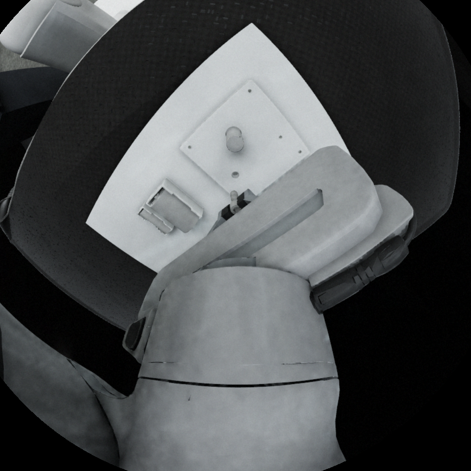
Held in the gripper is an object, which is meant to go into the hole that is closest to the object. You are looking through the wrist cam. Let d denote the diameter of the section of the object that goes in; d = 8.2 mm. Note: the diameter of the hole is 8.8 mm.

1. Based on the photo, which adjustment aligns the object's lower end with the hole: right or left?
right

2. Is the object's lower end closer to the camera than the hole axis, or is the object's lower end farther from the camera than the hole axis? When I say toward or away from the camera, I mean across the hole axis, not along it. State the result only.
farther

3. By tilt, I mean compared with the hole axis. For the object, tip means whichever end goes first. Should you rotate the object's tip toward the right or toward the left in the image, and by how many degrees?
Toward the right, 4°

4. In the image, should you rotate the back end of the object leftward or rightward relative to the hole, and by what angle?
Leftward, 4°

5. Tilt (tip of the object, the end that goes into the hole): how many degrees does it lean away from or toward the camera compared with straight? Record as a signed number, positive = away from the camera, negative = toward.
-5°

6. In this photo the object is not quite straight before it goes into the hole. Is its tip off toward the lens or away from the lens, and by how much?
Toward the lens, 5°
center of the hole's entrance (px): (235, 175)
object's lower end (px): (233, 193)
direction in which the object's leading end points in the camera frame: [-0.07, -0.61, 0.79]

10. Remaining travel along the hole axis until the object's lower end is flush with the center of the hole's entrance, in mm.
Can't tell exactly from this far: probably 12 to 36 mm. A closer look would help.
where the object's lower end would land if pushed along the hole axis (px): (233, 182)
